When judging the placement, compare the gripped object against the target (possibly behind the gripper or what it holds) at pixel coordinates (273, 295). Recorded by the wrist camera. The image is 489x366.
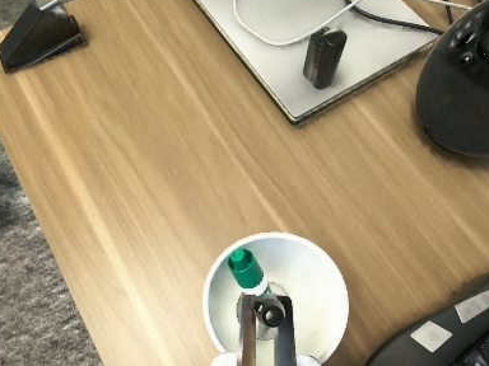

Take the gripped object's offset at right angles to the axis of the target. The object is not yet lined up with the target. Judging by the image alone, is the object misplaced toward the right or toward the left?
Toward the left
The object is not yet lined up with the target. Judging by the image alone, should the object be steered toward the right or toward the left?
Toward the right
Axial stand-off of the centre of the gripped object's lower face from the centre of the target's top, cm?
Can't tell exactly from nearly end-on: probably 1.40 to 3.10 cm. A look from the side would help.
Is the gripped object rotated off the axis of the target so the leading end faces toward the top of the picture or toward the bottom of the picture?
Up
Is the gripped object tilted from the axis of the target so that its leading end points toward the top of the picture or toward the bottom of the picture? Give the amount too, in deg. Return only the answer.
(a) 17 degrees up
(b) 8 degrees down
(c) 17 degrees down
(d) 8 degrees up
d
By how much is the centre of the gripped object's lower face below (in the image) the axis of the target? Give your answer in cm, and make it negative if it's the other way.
+0.77
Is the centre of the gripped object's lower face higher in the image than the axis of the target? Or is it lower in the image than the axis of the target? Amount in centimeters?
0.77 cm lower
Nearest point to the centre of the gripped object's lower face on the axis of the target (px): (278, 290)
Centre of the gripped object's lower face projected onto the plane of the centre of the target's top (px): (263, 308)
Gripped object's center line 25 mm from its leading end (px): (268, 309)
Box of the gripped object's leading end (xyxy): [253, 293, 277, 317]
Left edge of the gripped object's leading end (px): (253, 305)
